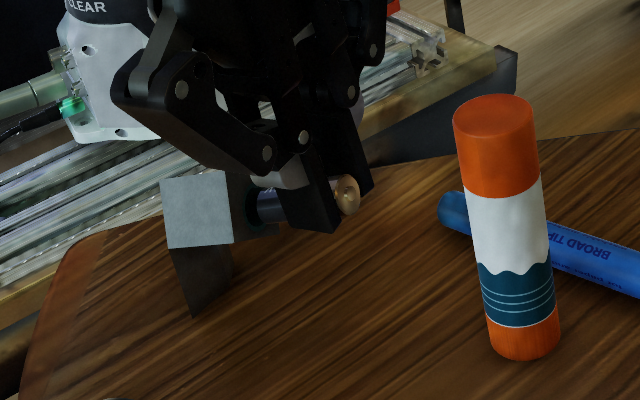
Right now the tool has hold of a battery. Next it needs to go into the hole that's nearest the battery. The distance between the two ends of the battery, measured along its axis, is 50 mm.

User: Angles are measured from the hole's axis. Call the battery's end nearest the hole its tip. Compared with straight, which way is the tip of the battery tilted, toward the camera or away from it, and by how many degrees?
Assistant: Away from the camera, 8°
